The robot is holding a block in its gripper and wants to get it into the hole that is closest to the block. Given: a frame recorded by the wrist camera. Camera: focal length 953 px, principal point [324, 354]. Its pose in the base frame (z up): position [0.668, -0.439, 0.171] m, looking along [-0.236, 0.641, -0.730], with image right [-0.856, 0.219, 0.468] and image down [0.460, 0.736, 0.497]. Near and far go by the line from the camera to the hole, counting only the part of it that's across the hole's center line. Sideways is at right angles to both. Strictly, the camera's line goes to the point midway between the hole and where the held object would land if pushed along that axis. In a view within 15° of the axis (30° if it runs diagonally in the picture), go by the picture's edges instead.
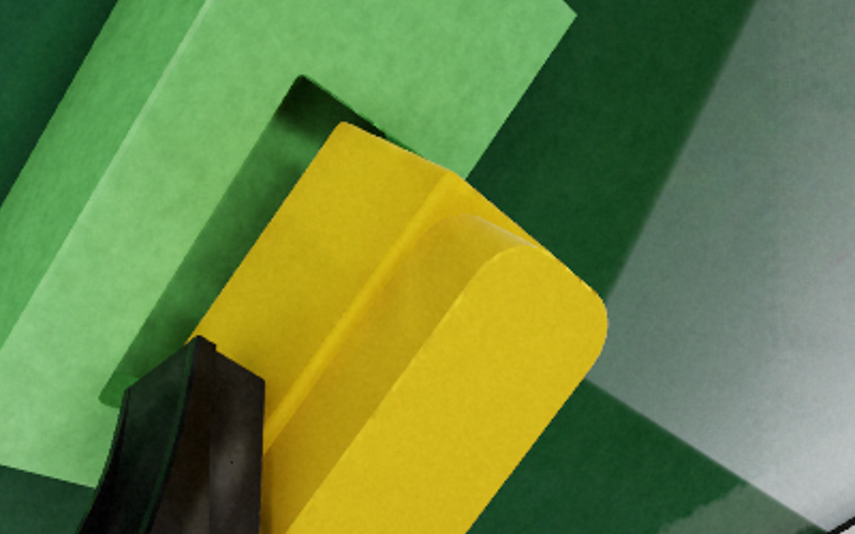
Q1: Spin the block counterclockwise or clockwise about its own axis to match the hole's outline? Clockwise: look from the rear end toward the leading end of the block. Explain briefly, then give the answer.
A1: Across its leading end, its midline runs from [205, 444] to [402, 167]
Matched to the hole, that would run from [216, 448] to [392, 160]
So it's rolled about 5° clockwise
So: Counterclockwise

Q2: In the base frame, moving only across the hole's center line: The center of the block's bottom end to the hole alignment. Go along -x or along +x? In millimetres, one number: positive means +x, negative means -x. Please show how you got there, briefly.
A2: Move right ≈ -0.6 mm, along [-0.93, -0.37, 0.00]
Move farther from the camera ≈ -6.6 mm, along [-0.37, 0.93, 0.00]
x: -0.6 × -0.93 + -6.6 × -0.37 = 3.0 mm
So: +3.0

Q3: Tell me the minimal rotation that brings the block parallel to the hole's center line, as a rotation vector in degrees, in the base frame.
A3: [-9, -3, 0]

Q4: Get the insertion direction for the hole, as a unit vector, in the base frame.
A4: [0.00, 0.00, -1.00]

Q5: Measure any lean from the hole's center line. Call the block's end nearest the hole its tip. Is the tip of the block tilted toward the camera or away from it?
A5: away

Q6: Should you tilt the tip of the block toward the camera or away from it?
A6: toward

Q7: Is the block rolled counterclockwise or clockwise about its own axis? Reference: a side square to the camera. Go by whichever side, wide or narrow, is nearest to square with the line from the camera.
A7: Counterclockwise

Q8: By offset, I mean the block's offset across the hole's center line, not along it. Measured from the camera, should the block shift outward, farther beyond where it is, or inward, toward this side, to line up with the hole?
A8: Inward

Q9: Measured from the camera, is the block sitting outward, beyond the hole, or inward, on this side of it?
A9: Outward

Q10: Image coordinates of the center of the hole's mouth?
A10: [270, 280]

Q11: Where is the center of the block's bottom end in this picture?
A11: [302, 308]

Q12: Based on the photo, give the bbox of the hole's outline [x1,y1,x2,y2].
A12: [95, 70, 435, 449]

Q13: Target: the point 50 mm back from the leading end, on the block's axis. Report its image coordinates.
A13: [431, 431]

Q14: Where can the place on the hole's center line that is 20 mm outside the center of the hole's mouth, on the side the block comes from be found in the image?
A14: [320, 332]

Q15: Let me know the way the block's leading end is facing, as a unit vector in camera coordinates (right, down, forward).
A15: [-0.39, -0.39, 0.83]

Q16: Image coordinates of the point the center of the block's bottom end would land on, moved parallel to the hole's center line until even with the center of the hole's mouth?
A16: [291, 297]

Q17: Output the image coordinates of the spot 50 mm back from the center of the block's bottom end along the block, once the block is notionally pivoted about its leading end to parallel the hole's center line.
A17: [454, 464]
